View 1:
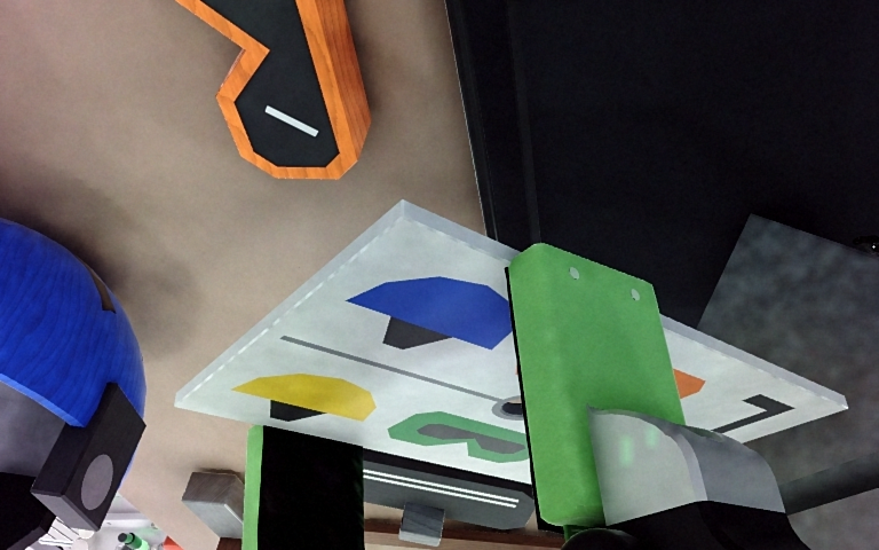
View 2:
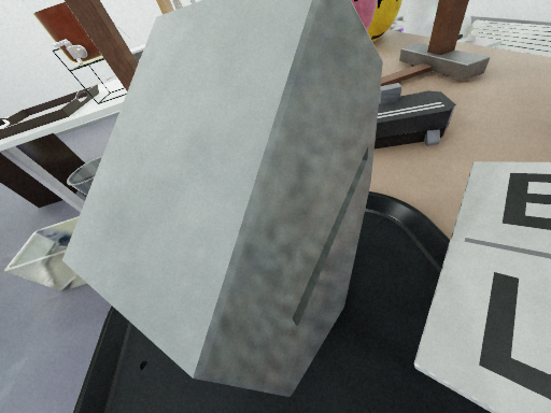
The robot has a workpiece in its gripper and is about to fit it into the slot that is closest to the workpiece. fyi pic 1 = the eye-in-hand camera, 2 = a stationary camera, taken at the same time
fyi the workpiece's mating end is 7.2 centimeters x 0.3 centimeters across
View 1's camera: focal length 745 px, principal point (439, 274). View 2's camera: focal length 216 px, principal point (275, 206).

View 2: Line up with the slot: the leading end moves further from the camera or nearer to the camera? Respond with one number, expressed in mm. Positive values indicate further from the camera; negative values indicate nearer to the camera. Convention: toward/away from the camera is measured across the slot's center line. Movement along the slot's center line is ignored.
-0.5
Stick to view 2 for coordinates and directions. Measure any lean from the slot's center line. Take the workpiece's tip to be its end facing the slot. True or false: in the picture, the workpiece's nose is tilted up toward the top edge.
False
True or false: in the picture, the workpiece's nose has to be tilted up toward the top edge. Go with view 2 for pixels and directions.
True
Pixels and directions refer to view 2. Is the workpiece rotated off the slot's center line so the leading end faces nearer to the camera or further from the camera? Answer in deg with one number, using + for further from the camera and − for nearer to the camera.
15
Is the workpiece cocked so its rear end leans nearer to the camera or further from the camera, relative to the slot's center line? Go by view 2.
nearer
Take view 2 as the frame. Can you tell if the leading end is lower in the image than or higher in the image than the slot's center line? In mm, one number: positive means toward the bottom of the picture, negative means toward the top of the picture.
-0.6
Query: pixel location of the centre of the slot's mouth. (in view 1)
(793, 496)
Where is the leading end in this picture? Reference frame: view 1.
(695, 451)
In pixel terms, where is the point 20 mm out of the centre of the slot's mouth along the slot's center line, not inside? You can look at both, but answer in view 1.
(734, 468)
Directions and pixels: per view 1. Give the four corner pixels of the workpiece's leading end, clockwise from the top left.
(581, 483), (843, 395), (847, 409), (582, 495)
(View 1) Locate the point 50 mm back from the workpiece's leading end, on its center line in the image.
(543, 406)
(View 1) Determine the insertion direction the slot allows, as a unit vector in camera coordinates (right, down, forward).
[0.85, 0.43, 0.31]
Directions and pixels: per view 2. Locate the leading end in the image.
(450, 240)
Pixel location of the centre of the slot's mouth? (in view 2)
(340, 216)
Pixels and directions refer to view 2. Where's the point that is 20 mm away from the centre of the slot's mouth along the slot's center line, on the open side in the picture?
(404, 231)
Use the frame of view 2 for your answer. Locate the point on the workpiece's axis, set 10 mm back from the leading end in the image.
(500, 250)
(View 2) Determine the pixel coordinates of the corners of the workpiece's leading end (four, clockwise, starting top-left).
(473, 161), (472, 168), (414, 366), (413, 362)
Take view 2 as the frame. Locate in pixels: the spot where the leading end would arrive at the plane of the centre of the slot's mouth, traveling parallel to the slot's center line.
(341, 214)
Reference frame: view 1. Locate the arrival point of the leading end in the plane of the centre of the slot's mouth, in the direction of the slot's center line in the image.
(791, 497)
